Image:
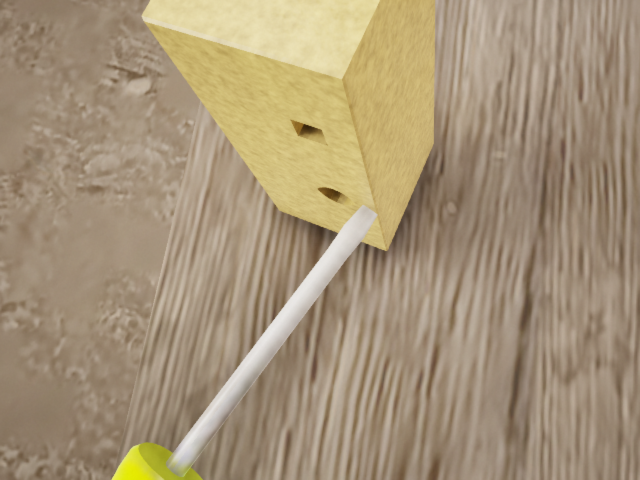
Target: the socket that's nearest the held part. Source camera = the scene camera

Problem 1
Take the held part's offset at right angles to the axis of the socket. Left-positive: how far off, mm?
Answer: -9.2 mm
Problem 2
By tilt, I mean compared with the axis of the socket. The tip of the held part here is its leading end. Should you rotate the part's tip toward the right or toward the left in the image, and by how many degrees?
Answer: Toward the left, 13°
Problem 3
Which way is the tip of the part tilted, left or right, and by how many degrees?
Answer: Right, 13 degrees
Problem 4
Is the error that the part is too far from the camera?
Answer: No
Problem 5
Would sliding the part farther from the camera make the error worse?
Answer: No
